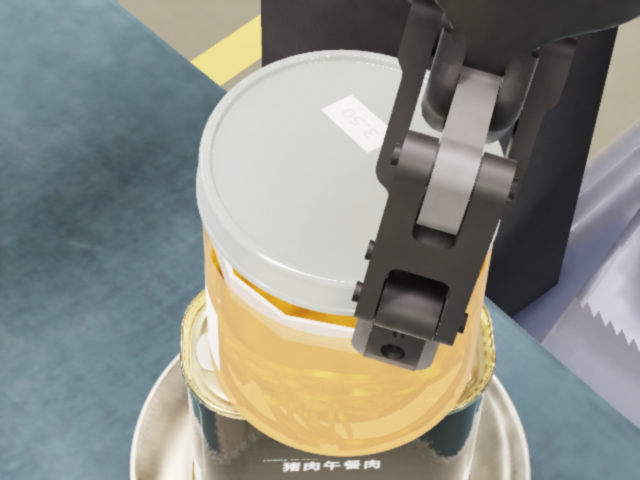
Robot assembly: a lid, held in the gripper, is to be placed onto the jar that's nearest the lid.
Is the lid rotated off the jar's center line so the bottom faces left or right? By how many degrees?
3 degrees left

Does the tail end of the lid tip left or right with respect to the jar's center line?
Right

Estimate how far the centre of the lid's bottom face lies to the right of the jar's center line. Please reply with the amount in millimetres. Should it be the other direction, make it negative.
-0.2

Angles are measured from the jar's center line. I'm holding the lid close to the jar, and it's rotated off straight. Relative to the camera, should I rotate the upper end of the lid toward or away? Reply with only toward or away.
toward

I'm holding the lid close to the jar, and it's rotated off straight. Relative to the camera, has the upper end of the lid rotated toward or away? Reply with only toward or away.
away

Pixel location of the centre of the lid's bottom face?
(349, 190)

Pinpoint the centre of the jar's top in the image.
(348, 217)

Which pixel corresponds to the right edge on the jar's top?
(484, 224)

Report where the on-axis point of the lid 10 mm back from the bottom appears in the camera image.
(352, 167)

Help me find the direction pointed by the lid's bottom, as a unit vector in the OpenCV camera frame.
[-0.08, 0.60, 0.79]

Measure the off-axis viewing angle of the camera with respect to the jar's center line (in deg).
37

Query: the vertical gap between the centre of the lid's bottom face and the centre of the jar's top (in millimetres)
11.8

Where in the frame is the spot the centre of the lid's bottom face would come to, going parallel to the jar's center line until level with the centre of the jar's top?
(347, 216)

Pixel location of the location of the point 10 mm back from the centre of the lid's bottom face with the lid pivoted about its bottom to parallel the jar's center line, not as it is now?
(350, 168)
